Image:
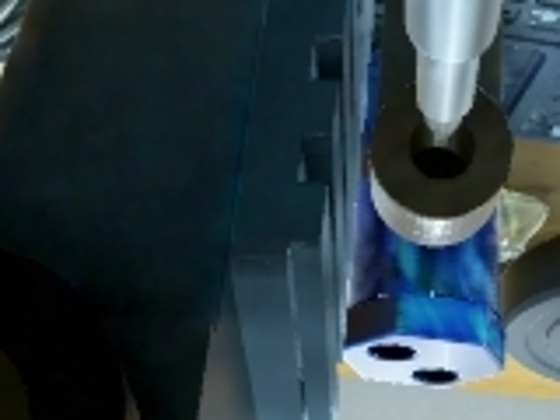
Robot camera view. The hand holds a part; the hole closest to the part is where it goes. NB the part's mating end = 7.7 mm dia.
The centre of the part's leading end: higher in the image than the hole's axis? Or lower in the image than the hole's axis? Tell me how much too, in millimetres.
1.5 mm lower

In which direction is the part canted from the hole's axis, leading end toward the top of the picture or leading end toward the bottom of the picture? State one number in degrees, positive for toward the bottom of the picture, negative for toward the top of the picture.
4

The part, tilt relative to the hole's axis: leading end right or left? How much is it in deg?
1° right

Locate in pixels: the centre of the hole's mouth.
(441, 146)

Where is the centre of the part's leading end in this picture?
(441, 134)

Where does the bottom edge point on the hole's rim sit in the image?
(441, 179)

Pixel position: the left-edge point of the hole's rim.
(408, 146)

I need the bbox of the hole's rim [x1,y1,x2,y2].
[409, 114, 474, 179]

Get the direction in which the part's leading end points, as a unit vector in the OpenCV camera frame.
[-0.03, 0.40, 0.91]

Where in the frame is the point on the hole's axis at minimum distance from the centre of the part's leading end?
(446, 124)

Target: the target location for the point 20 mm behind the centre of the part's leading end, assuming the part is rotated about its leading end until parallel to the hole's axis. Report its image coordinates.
(447, 102)

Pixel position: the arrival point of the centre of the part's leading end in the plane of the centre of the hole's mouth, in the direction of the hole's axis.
(437, 156)
